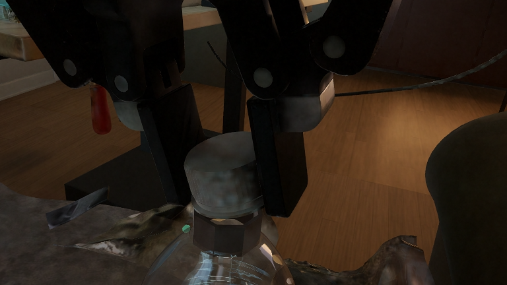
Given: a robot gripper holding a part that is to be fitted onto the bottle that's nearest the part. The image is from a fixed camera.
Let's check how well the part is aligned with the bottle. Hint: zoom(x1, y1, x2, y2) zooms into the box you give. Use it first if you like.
zoom(150, 130, 290, 270)
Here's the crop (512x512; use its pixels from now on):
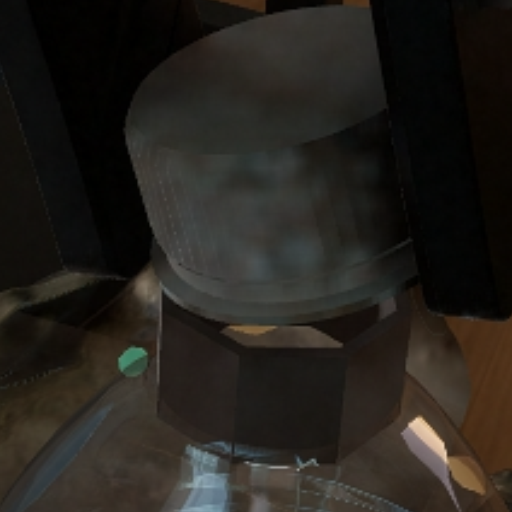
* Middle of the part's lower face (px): (318,224)
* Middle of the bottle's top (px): (285,282)
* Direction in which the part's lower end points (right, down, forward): [0.19, 0.88, 0.43]
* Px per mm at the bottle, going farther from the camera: 5.9
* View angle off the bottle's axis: 57°
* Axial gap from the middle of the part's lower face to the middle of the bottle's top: 7.0 mm
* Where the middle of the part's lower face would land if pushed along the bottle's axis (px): (312,289)
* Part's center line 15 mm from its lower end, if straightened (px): (332,75)
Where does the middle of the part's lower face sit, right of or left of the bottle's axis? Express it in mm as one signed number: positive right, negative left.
2.6
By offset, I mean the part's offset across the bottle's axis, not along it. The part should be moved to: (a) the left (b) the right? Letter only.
a
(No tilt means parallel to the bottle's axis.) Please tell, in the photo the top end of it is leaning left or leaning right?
left
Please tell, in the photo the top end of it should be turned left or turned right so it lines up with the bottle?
right
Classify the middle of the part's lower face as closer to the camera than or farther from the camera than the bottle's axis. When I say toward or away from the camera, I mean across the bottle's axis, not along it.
Closer
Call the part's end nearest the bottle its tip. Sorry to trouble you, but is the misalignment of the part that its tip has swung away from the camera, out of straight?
Yes
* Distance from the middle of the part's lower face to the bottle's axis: 2.7 mm
